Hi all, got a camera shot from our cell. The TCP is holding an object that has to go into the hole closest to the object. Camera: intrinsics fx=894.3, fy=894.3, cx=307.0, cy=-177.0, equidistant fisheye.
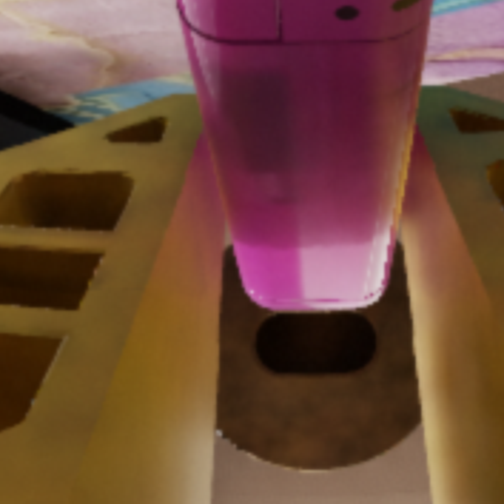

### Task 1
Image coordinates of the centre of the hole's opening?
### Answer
(315,343)

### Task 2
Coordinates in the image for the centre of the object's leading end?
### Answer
(315,276)

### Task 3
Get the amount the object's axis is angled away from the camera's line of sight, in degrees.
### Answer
19°

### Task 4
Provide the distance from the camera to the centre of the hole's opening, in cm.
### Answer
14.8 cm

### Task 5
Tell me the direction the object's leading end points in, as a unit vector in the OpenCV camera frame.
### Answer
[0.02, 0.75, 0.66]

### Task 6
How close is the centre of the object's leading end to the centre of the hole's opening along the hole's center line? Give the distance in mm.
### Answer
Can't tell exactly when looking along the axis: about 10 to 26 mm. A look from the side would settle it.

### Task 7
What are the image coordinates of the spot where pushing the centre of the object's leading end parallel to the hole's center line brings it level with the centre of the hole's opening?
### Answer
(315,284)

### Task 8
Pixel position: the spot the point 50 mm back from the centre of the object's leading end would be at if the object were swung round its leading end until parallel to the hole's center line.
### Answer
(314,242)

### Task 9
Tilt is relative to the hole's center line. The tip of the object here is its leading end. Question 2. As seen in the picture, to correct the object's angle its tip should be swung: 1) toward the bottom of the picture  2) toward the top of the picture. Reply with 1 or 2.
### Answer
2

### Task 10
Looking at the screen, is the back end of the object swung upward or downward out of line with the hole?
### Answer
upward

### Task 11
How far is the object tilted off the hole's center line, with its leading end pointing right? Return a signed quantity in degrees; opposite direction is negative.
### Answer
1

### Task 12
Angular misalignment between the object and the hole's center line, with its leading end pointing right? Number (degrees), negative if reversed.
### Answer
1

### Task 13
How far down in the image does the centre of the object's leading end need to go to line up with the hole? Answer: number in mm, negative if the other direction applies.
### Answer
9.9

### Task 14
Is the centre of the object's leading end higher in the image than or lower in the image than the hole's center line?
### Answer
Higher
